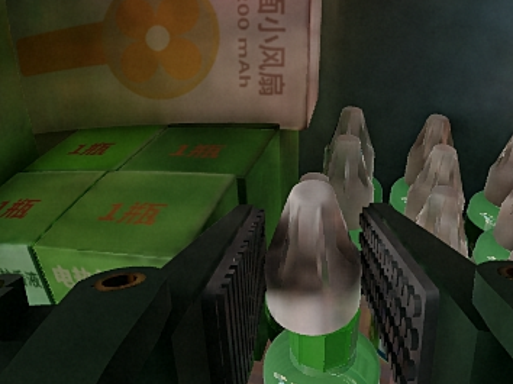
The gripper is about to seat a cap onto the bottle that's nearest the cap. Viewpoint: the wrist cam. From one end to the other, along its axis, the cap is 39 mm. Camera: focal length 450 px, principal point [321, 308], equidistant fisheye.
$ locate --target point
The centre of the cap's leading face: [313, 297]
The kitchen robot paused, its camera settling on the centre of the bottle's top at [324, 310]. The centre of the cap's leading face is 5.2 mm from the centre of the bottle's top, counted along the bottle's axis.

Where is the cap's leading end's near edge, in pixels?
[311, 336]
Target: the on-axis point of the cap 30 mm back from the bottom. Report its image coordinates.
[313, 220]
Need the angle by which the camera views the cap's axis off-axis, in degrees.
38°
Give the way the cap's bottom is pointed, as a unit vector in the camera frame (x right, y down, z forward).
[-0.01, 0.60, 0.80]
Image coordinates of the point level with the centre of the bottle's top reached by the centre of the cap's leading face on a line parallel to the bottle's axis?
[313, 310]
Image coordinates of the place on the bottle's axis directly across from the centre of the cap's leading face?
[325, 297]
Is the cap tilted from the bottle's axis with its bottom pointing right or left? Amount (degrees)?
right, 1°
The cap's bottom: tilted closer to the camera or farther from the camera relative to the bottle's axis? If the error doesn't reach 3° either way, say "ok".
farther
